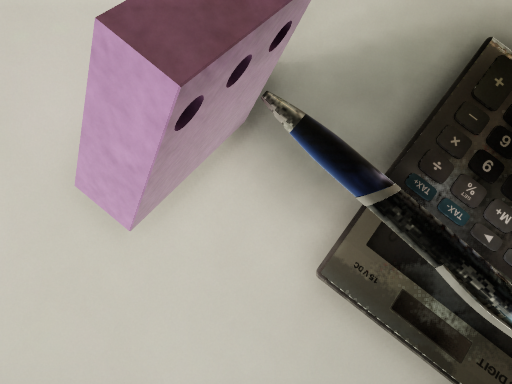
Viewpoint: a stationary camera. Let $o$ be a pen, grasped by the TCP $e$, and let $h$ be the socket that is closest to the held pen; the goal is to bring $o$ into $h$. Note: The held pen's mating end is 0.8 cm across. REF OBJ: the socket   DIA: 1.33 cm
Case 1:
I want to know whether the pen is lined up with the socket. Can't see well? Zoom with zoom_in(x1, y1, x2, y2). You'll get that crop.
zoom_in(180, 0, 350, 170)
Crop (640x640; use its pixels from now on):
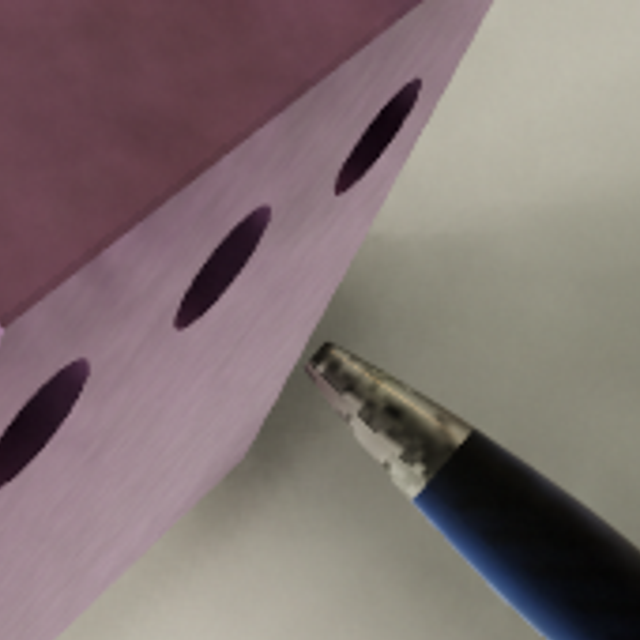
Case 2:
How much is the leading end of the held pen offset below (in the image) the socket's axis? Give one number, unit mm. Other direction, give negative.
+0.8
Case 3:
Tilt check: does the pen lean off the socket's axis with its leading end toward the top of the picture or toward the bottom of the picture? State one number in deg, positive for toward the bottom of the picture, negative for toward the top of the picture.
-2
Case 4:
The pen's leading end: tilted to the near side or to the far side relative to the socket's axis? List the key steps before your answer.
If it were straight, the pen would be seen about 81° from end-on
It's seen about 87° from end-on
Its tail end leans 87 - 81 = 6° to the far side, so its leading end points to the near side
Answer: near side
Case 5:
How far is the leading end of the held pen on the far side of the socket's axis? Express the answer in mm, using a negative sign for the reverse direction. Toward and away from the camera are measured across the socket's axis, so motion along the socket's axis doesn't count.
-1.8
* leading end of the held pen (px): (315, 354)
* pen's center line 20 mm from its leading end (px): (490, 506)
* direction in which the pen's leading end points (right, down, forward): [-0.76, -0.65, -0.06]
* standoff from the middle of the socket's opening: 11.4 mm
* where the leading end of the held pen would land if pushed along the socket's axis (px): (213, 272)
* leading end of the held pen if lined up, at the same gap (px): (323, 349)
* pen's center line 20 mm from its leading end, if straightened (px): (496, 499)
